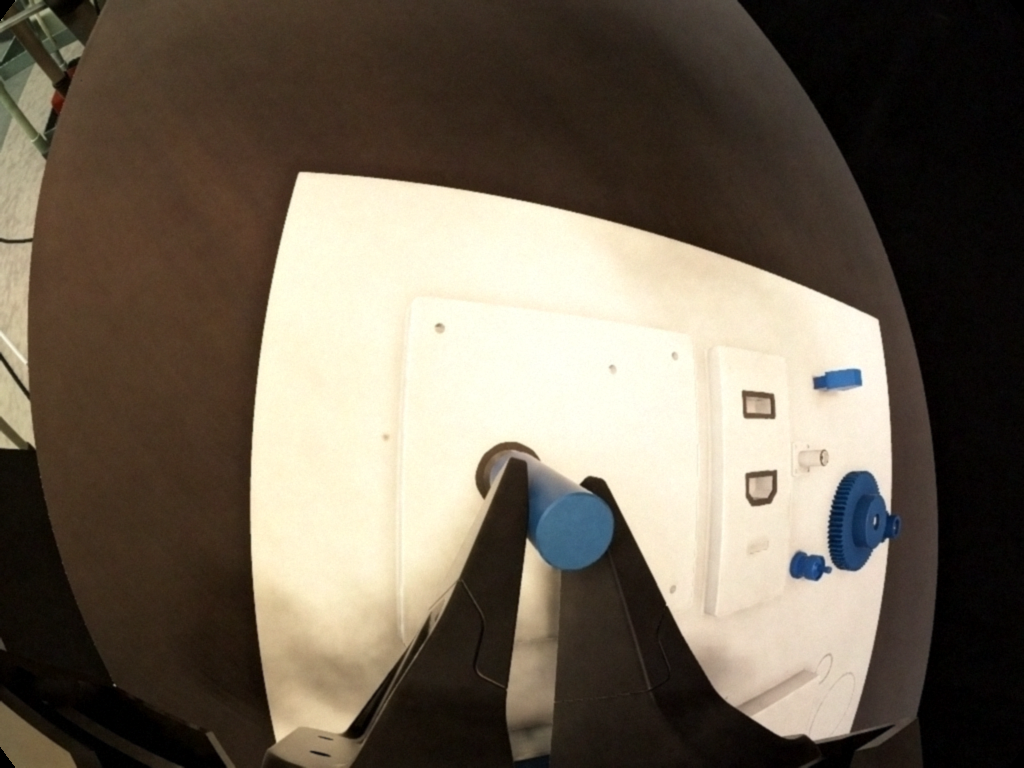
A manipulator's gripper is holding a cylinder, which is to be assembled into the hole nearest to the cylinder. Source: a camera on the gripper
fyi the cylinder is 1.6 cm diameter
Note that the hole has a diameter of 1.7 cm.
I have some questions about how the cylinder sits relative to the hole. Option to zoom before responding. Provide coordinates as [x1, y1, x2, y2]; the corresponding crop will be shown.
[390, 370, 620, 600]
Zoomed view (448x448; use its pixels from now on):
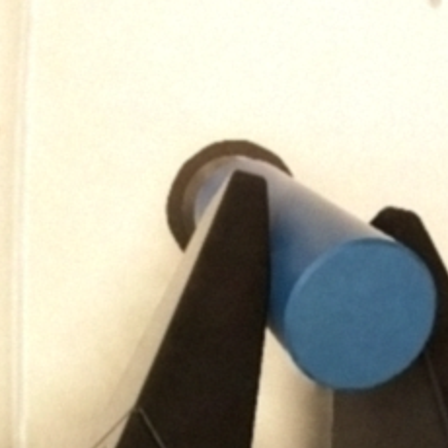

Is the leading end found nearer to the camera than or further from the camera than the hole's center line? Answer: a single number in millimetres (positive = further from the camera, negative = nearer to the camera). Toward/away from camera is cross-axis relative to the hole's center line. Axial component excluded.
-0.3

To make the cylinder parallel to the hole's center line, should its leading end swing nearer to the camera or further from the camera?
Nearer

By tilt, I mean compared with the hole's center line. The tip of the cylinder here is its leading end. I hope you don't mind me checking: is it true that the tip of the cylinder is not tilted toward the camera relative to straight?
Yes

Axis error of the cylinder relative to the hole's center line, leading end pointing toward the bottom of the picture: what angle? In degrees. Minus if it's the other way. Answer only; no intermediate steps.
-10

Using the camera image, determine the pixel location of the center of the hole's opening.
[234, 208]

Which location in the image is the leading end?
[245, 210]

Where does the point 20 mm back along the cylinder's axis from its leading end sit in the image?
[282, 244]

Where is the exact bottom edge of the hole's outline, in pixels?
[225, 261]

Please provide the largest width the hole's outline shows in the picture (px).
107

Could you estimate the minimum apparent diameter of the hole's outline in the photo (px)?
102

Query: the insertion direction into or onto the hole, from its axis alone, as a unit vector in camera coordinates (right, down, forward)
[-0.32, 0.15, 0.94]

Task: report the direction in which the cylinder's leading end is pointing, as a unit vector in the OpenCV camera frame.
[-0.23, -0.01, 0.97]

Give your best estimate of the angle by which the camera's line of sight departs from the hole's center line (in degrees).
18

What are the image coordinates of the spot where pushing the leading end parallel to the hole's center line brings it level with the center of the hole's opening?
[232, 208]

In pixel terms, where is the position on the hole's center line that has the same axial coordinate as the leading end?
[247, 211]

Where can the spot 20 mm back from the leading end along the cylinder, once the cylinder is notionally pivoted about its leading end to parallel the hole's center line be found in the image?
[296, 219]
